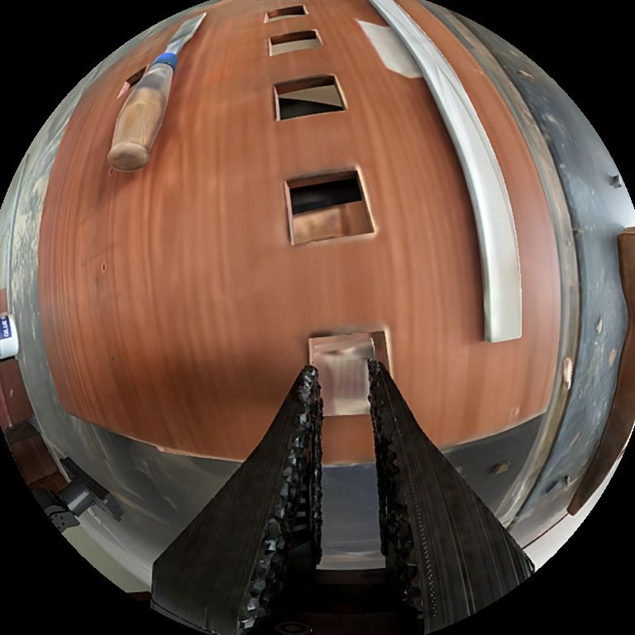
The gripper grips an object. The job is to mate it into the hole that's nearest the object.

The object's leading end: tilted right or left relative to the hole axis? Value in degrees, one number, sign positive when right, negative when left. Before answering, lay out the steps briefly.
Leading end at [344, 375]
10 mm back along its center line: [344, 393]
If it were straight, that would be at [344, 386]
The difference has a component of 0.8 px left
At about 2.85 px/mm, that's 0.8 / 2.85 = 0.3 mm
Its back end leans asin(0.3 / 10) = 2° that way, so its leading end points right
So: 2

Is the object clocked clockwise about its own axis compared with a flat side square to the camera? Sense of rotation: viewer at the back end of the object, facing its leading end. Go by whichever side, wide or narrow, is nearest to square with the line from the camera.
No

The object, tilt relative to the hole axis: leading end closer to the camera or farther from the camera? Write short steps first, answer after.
If it were straight, the object would be seen about 22° from end-on
It's seen about 40° from end-on
Its back end leans 40 - 22 = 18° farther from the camera, so its leading end points closer to the camera
So: Closer

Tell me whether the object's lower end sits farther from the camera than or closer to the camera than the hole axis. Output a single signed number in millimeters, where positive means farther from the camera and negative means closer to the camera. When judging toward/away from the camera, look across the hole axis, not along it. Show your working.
Leading end at [344, 375], hole at [348, 368]
Gap along the axis ≈ 11.5 mm
Pushed straight in, it lands at [343, 366]
Its miss has a component of 2.3 px closer to the camera
Scale that way ≈ 2.14 px/mm
Offset = 2.3 / 2.14 = 1.1 mm
So: -1.1

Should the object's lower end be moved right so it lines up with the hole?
Yes

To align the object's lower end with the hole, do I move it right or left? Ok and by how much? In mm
Right, 2.1 mm

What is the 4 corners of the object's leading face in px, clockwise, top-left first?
[309, 341], [372, 336], [372, 403], [321, 406]

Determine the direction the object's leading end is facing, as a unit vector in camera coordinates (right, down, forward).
[0.09, -0.42, 0.90]

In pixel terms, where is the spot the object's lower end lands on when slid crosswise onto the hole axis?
[349, 378]
